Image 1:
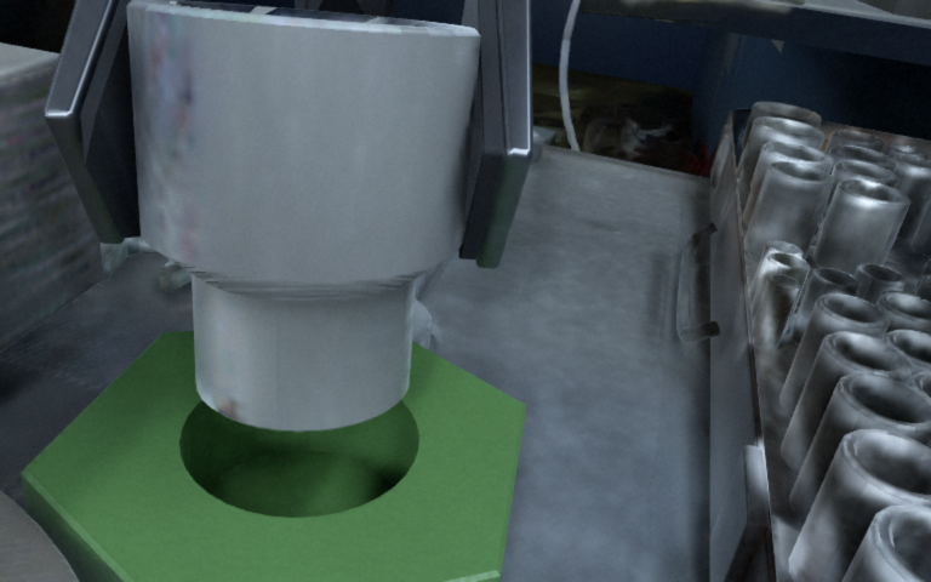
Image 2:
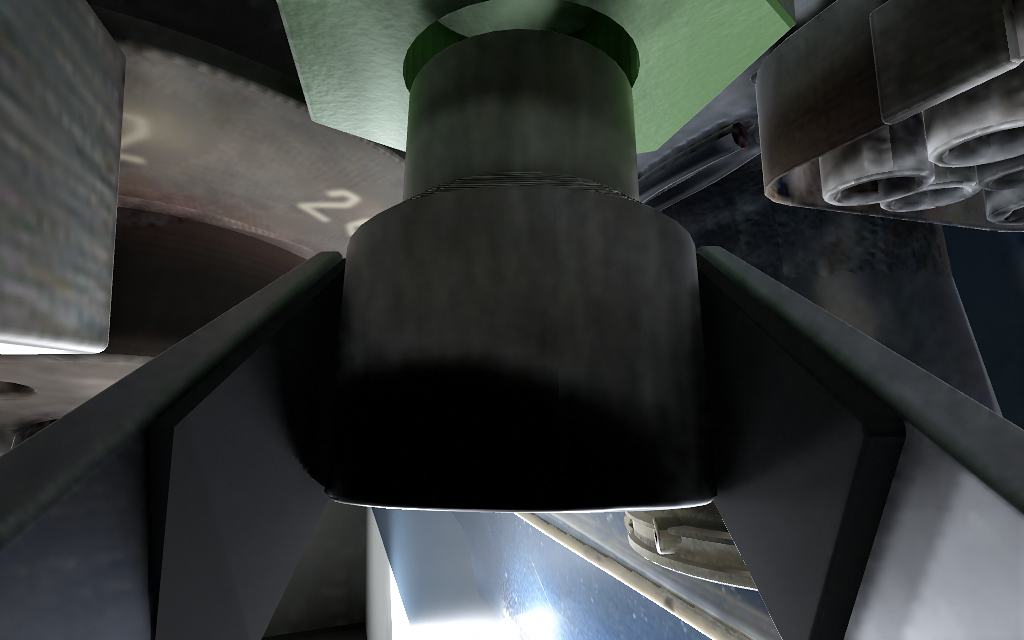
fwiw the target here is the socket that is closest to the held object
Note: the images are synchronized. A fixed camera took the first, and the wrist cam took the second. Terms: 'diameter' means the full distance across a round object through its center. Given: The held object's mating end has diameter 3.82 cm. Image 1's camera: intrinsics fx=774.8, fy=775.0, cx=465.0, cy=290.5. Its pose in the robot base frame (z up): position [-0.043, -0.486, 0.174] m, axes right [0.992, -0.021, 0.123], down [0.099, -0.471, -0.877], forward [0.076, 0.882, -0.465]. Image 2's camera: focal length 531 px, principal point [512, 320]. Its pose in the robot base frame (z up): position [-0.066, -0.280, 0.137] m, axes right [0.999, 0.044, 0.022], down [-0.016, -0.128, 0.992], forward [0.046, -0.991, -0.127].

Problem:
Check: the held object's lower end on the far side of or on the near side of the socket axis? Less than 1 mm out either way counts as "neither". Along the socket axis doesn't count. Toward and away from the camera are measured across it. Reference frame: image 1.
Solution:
far side
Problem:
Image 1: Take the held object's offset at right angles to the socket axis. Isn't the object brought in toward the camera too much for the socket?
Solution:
No
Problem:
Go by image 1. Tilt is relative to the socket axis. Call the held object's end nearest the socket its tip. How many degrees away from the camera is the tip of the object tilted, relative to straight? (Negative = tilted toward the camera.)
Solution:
-8°
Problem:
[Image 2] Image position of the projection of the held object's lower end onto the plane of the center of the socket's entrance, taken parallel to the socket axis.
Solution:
[519, 66]
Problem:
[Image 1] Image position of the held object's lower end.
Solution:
[305, 380]
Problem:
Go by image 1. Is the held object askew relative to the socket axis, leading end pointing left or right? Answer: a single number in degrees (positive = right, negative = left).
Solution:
1
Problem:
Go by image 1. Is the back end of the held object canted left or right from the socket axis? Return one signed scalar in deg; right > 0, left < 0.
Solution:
-1
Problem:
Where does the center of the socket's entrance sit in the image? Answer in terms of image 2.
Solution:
[520, 81]
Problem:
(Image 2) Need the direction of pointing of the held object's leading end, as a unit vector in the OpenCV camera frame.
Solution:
[0.01, -0.97, 0.26]
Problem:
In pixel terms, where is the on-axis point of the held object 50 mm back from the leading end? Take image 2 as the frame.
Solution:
[520, 398]
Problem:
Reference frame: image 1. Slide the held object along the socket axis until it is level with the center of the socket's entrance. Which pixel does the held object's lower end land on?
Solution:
[304, 416]
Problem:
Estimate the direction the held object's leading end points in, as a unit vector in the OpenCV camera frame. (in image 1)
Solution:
[-0.09, 0.93, 0.35]
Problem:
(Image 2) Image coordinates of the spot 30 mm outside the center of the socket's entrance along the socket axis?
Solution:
[525, 238]
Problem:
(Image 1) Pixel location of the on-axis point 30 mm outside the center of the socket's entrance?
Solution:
[308, 289]
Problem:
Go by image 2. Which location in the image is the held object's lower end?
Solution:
[520, 111]
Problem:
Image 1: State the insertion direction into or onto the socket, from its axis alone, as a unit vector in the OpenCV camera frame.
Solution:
[-0.12, 0.88, 0.47]
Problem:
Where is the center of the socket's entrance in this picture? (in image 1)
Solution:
[303, 432]
